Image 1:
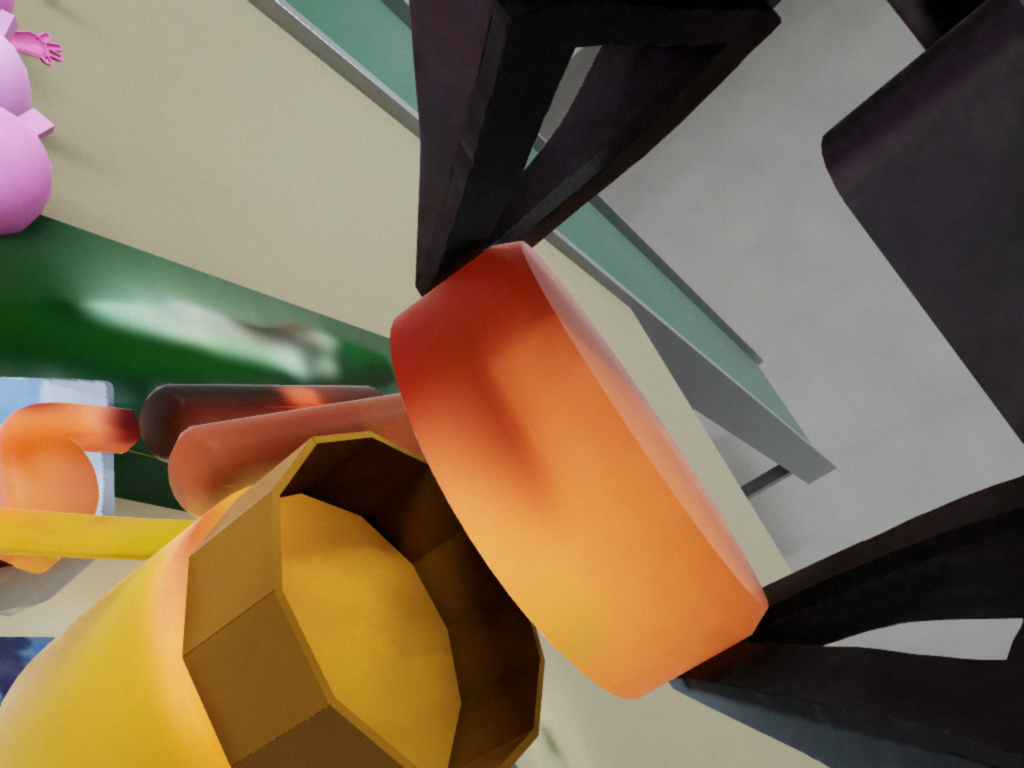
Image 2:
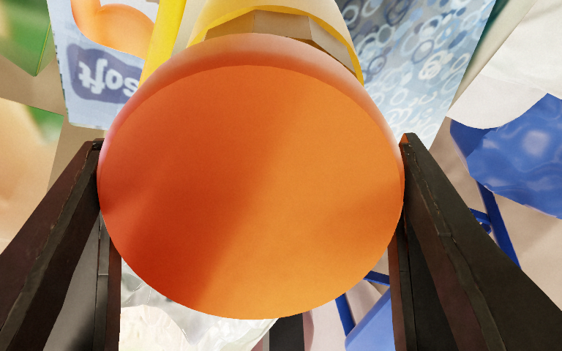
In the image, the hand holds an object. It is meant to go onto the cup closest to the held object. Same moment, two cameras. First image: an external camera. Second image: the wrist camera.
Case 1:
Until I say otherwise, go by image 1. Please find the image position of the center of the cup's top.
(426, 586)

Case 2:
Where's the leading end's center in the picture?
(524, 491)

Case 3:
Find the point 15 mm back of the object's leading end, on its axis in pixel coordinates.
(600, 442)

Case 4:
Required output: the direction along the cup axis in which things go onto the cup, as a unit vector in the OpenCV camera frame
[-0.75, 0.56, 0.35]

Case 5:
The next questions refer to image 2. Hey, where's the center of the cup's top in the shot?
(270, 131)

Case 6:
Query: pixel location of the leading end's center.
(254, 166)

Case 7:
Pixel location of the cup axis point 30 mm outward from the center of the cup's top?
(269, 191)

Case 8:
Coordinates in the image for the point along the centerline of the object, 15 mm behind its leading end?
(253, 194)

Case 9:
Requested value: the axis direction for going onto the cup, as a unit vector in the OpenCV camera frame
[-0.01, -0.61, 0.79]

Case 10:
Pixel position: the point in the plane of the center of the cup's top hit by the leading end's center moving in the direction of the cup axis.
(257, 121)

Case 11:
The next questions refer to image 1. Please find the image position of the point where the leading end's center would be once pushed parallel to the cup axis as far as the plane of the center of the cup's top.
(423, 559)

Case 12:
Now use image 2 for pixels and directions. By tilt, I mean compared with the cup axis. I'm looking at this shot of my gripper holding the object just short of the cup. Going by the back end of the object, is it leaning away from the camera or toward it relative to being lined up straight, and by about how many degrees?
Toward the camera, 9.6°

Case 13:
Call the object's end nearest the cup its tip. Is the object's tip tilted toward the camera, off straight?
No.

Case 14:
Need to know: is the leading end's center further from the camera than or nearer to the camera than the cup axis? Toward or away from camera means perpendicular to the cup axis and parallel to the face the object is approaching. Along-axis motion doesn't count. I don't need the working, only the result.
Nearer

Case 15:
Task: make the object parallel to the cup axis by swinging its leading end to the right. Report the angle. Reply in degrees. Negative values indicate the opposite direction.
0.7

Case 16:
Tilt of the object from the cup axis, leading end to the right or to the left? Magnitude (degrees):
0.7° left
